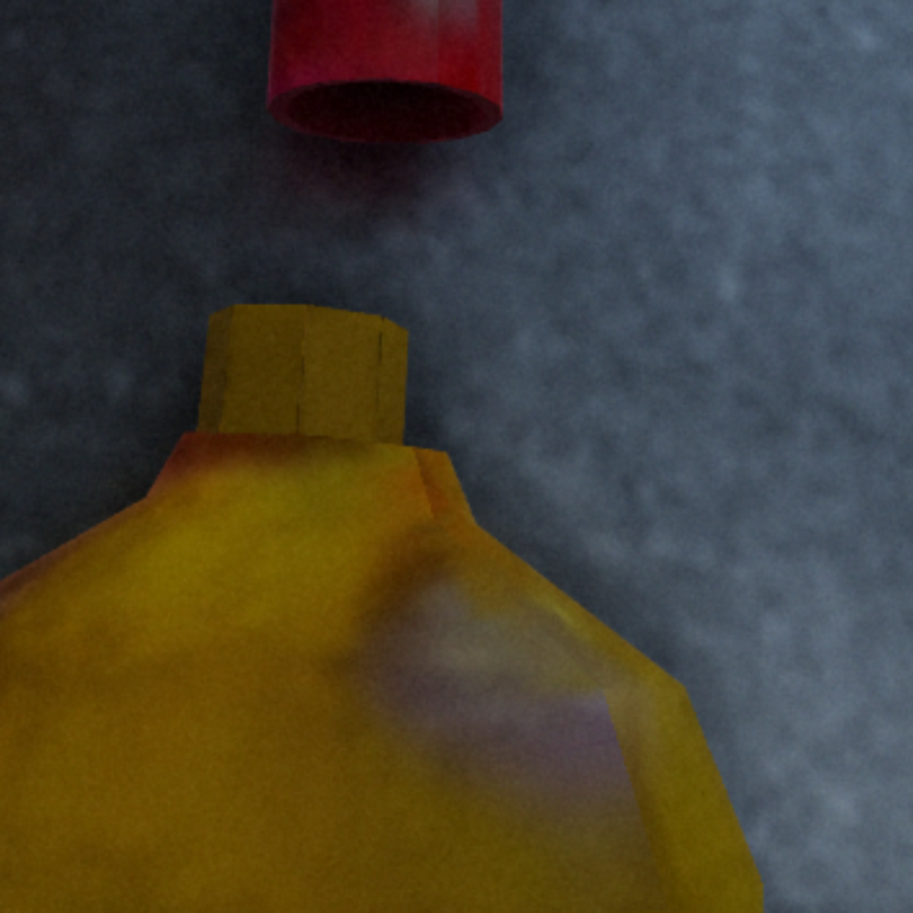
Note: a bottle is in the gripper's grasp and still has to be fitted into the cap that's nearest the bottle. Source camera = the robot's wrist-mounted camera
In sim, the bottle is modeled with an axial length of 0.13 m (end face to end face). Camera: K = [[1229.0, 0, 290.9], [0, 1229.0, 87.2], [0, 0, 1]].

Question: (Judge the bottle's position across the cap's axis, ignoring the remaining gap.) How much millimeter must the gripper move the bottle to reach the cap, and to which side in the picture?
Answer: 5.1 mm to the right
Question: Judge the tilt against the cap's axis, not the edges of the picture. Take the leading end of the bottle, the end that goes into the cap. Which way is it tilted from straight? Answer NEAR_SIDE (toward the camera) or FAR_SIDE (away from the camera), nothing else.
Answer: FAR_SIDE
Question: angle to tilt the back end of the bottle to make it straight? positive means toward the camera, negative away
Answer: -3°
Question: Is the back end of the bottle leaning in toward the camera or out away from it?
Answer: toward
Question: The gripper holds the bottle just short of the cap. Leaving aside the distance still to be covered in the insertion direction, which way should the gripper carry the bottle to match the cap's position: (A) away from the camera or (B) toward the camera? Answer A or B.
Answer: A
